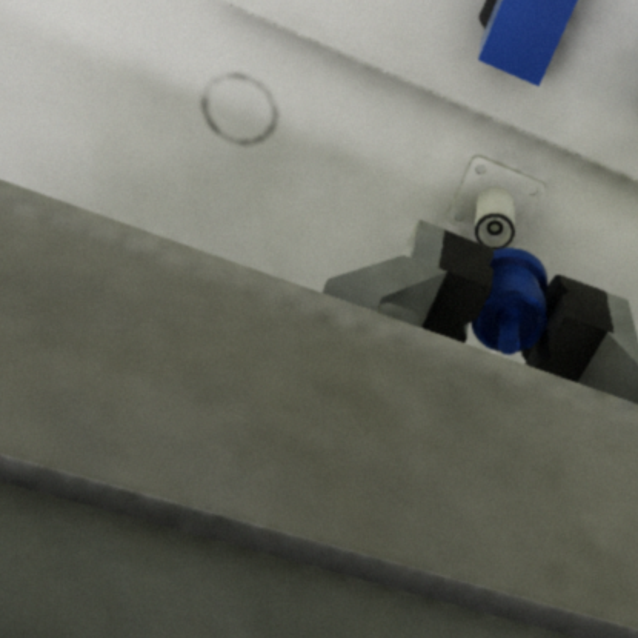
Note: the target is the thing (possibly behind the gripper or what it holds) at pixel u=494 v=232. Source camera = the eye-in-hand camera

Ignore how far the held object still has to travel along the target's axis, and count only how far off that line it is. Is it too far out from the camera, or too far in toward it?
Too far out from the camera, 2 mm.
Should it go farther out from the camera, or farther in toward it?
Farther in toward the camera, 2 mm.
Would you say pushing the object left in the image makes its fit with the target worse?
No
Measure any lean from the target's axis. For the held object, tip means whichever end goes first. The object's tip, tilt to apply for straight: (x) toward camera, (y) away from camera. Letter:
y
